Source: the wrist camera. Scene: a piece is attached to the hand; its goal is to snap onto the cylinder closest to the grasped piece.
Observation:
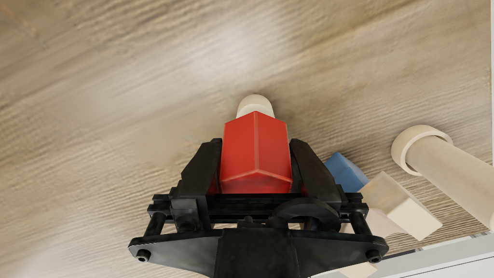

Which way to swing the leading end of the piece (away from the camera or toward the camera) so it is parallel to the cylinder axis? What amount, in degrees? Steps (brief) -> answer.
If it were straight, the piece would be seen about 22° from end-on
It's seen about 52° from end-on
Its back end leans 52 - 22 = 30° away from the camera, so its leading end points toward the camera
Final answer: 30° away

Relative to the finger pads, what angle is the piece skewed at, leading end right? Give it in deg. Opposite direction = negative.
0

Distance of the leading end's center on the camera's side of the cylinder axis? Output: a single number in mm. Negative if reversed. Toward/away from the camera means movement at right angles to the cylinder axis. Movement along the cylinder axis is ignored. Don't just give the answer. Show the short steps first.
Leading end at [255, 133], cylinder at [255, 122]
Gap along the axis ≈ 16.6 mm
Pushed straight on, it lands at [255, 125]
Its miss has a component of 2.0 px away from the camera
Scale that way ≈ 1.33 px/mm
Offset = 2.0 / 1.33 = 1.5 mm
Final answer: -1.5
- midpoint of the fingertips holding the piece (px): [255, 153]
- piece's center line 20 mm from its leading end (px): [255, 159]
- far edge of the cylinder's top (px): [255, 141]
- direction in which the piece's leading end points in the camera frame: [0.01, -0.80, 0.59]
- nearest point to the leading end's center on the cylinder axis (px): [255, 131]
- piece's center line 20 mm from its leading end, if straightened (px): [255, 146]
